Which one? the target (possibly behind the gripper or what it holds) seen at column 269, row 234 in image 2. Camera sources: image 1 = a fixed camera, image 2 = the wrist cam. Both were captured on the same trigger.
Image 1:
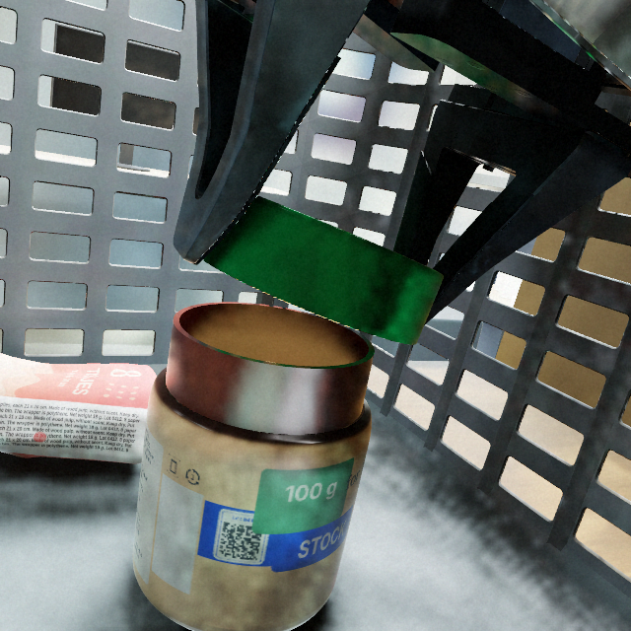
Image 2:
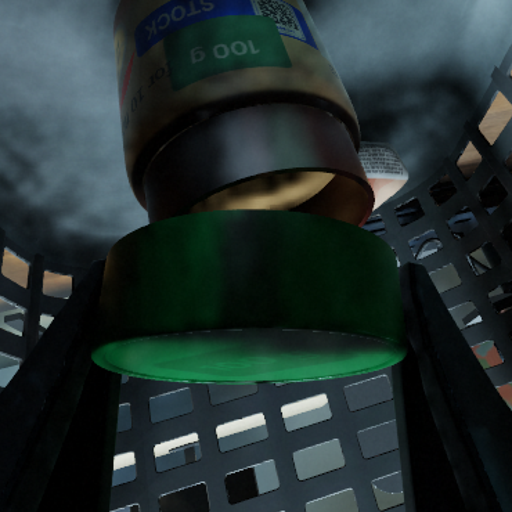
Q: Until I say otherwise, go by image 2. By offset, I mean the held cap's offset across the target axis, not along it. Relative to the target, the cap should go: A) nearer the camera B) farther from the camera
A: B

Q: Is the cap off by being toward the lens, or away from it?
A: Toward the lens, 4.6 mm.

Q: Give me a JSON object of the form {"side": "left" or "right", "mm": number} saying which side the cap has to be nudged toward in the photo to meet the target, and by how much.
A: {"side": "right", "mm": 5.9}

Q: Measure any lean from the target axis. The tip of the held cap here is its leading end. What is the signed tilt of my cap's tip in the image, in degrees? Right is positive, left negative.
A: 14°

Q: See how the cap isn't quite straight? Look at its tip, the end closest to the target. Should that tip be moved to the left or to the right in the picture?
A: Left

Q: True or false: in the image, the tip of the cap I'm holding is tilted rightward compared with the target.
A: True
